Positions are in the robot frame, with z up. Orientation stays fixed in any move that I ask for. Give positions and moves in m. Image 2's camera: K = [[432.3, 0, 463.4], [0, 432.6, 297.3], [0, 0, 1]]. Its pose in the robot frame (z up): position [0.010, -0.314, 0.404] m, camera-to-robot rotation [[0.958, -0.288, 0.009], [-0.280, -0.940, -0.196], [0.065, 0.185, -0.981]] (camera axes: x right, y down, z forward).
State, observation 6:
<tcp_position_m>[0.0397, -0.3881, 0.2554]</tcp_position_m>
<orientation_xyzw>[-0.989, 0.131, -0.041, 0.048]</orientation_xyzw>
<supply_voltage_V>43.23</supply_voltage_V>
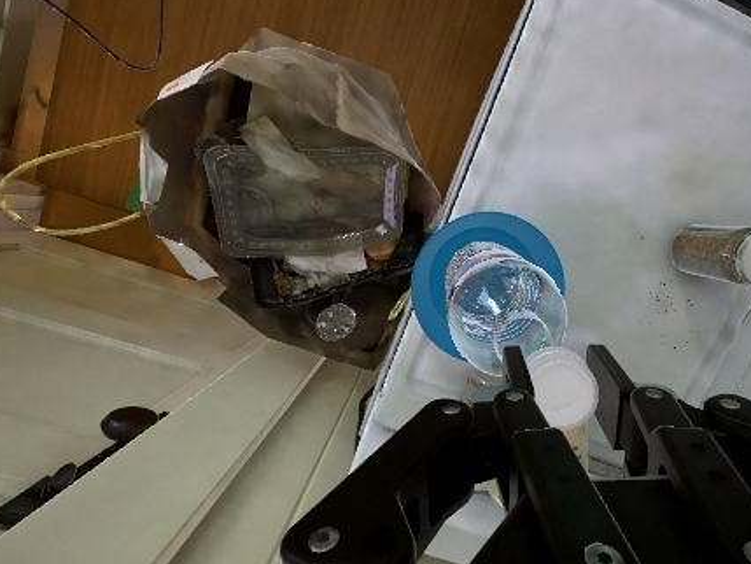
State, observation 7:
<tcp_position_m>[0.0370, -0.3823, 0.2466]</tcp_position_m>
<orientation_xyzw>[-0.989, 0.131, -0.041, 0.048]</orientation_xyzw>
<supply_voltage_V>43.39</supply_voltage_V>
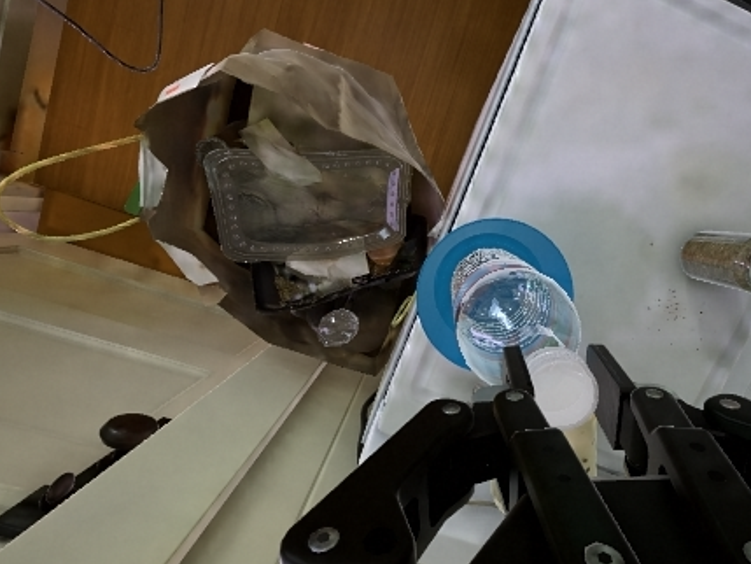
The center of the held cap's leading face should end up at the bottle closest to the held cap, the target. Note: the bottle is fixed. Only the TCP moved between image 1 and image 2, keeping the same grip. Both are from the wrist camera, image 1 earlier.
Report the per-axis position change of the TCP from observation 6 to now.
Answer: [-0.0027, 0.0058, -0.0088]
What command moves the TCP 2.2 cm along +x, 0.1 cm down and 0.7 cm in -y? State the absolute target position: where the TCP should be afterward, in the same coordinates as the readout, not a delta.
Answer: [0.0590, -0.3893, 0.2456]
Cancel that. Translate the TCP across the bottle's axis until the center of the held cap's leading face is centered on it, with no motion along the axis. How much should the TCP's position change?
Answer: [-0.0016, 0.0048, 0.0000]
